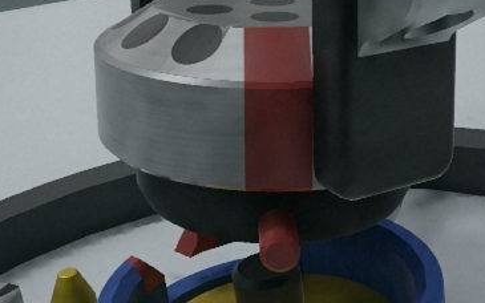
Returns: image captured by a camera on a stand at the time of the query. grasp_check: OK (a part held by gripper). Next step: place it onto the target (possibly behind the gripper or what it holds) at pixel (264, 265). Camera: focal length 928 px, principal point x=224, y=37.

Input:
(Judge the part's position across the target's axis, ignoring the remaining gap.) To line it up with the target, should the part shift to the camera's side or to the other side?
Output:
the camera's side

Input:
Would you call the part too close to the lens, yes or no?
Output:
No

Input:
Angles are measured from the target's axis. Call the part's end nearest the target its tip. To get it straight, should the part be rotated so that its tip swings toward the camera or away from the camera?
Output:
Away from the camera

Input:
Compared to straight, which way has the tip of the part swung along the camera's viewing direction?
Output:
Toward the camera

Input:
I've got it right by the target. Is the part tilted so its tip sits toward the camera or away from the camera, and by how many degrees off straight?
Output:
Tip toward the camera, 2.2°

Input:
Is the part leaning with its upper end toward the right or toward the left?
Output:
Its upper end is leaning toward the right.

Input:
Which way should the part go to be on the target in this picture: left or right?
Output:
left

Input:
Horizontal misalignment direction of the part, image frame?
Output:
right

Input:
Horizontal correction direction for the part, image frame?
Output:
left
